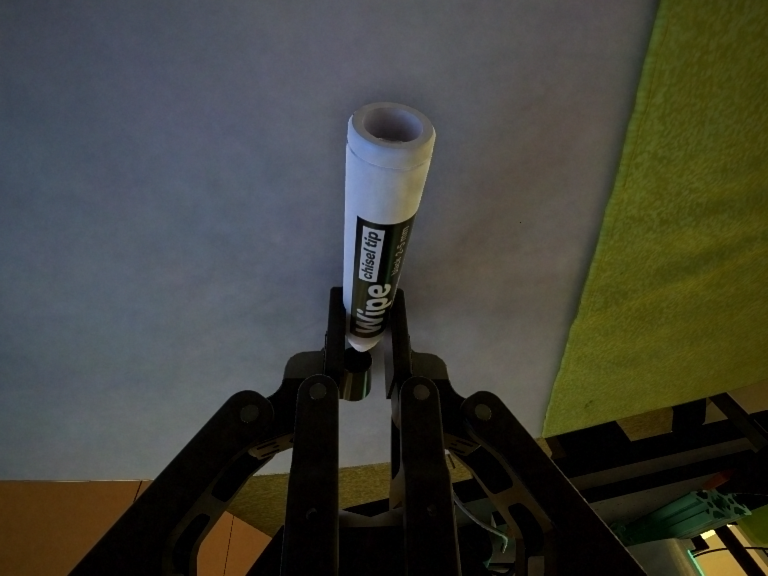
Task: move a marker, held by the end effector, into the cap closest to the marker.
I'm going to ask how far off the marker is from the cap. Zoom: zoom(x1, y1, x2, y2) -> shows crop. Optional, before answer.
zoom(300, 240, 460, 400)
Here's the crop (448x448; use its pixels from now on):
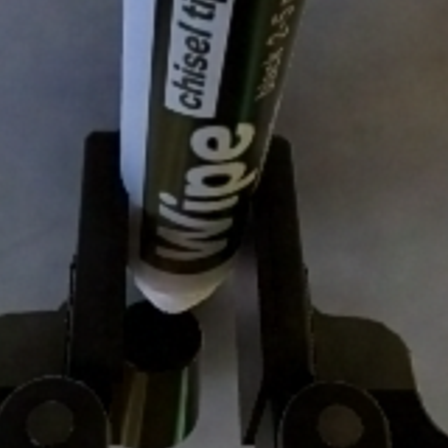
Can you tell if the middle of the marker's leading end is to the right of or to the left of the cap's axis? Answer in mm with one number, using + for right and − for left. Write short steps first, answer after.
Leading end at (173, 290), cap at (157, 333)
Gap along the axis ≈ 12.4 mm
Pushed straight in, it lands at (167, 336)
Its miss has a component of 10.4 px right
Scale that way ≈ 5.63 px/mm
Offset = 10.4 / 5.63 = 1.8 mm
Final answer: 1.8
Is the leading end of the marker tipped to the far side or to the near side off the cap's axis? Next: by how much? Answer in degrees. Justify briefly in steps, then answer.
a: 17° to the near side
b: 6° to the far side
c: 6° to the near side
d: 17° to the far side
Leading end at (173, 290)
50 mm back along its center line: (196, 126)
If it were straight, that would be at (204, 46)
The difference has a component of 66.5 px to the near side
At about 4.56 px/mm, that's 66.5 / 4.56 = 14.6 mm
Its rear end leans asin(14.6 / 50) = 17° that way, so its leading end points to the far side
Final answer: d
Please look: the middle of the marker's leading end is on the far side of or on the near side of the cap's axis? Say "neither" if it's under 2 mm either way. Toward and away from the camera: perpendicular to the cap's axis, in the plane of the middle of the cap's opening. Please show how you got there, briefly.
Leading end at (173, 290), cap at (157, 333)
Gap along the axis ≈ 12.4 mm
Pushed straight in, it lands at (167, 336)
Its miss has a component of 1.7 px to the near side
Scale that way ≈ 4.53 px/mm
Offset = 1.7 / 4.53 = 0.4 mm
Final answer: neither
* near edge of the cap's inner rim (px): (152, 367)
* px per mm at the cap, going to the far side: 4.5
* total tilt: 17°
